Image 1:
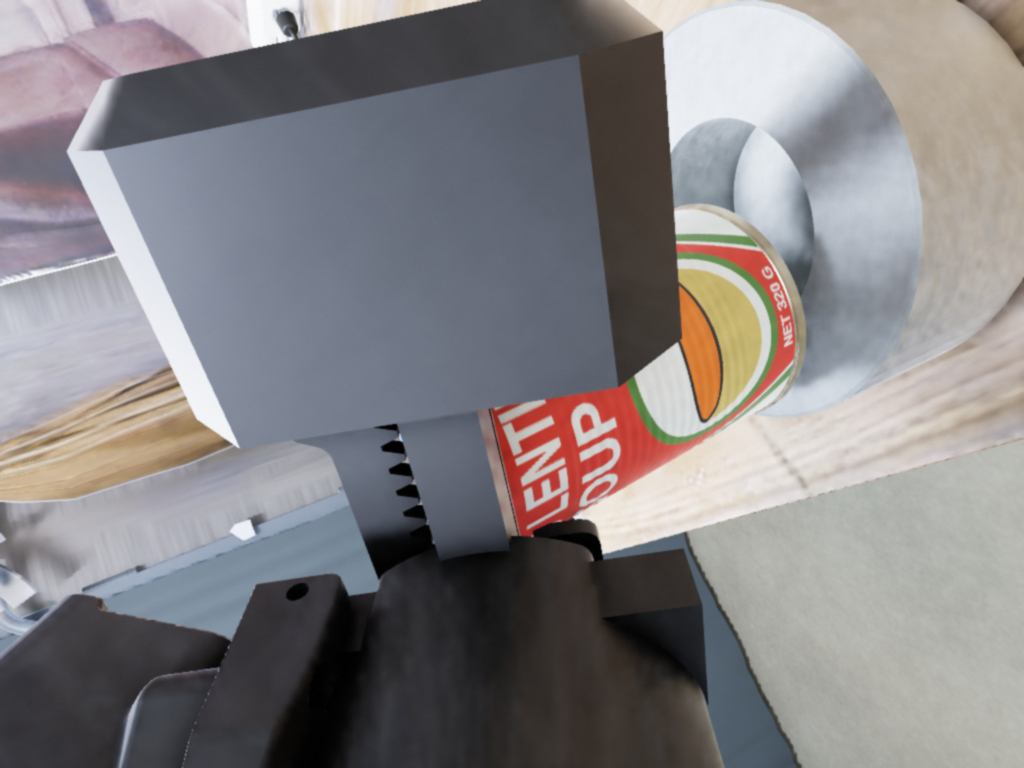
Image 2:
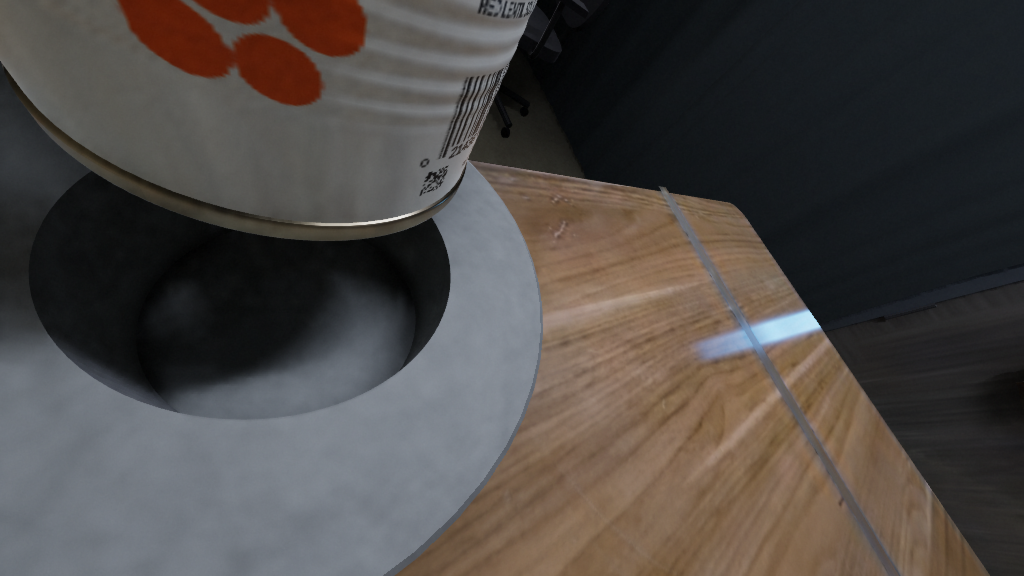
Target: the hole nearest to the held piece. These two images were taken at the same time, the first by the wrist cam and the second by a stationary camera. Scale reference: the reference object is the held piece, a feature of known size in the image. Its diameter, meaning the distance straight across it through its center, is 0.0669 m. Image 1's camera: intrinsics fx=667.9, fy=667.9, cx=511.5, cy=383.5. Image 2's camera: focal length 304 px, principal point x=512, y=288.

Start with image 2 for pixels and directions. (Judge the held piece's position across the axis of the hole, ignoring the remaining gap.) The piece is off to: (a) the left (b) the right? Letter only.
b

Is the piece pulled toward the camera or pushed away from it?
pushed

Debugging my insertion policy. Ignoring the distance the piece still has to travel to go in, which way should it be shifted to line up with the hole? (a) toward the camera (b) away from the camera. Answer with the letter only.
a

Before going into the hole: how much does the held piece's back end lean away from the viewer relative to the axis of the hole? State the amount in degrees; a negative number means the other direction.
4

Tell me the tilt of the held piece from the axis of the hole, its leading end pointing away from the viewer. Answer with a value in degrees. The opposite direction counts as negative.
-4

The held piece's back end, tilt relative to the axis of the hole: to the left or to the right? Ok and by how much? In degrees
left, 1 degree
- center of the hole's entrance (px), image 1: x=725, y=230
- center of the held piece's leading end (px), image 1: x=712, y=311
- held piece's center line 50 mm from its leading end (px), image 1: x=584, y=371
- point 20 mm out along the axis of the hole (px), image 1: x=676, y=245
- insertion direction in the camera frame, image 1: [0.87, -0.32, 0.37]
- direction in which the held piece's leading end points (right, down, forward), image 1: [0.84, -0.38, 0.40]
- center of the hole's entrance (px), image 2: x=300, y=250
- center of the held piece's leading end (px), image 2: x=306, y=110
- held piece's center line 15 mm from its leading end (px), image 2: x=303, y=27
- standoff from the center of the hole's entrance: 17.0 mm
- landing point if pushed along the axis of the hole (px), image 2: x=307, y=170
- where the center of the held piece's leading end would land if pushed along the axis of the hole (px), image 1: x=753, y=296

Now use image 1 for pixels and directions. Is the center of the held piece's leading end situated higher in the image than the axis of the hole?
no
